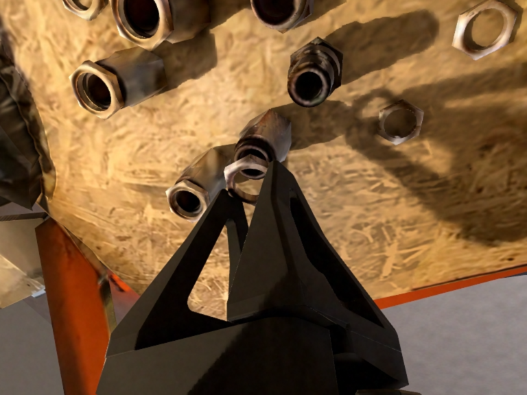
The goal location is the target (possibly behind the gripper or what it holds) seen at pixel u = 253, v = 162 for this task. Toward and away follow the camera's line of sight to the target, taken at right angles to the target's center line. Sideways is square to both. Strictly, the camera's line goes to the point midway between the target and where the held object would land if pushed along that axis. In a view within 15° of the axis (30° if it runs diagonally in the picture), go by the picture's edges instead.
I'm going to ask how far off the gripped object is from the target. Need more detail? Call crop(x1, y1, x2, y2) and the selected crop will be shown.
crop(190, 120, 310, 240)
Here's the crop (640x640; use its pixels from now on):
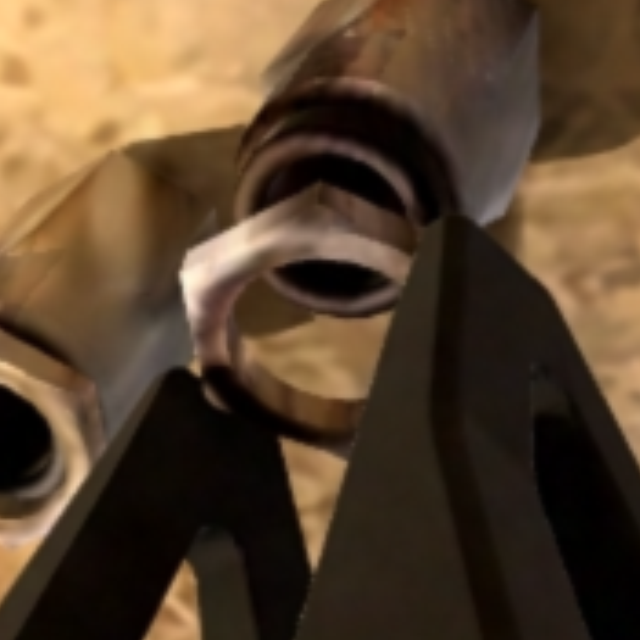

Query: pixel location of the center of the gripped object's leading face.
(339, 318)

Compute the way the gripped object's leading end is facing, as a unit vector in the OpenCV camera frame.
[0.11, -0.67, 0.74]

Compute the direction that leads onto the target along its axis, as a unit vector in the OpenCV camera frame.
[0.23, -0.53, 0.81]

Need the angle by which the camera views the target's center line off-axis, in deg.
31°

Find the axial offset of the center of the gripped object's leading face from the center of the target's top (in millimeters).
16.5 mm

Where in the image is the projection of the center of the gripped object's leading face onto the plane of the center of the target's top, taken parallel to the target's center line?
(383, 236)

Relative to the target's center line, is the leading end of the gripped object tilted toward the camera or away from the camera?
Toward

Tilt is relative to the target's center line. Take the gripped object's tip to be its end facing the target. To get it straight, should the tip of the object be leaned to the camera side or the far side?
Lean it 5° to the far side.

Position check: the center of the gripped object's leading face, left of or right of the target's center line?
Right

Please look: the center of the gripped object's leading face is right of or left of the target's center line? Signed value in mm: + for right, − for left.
+4.5
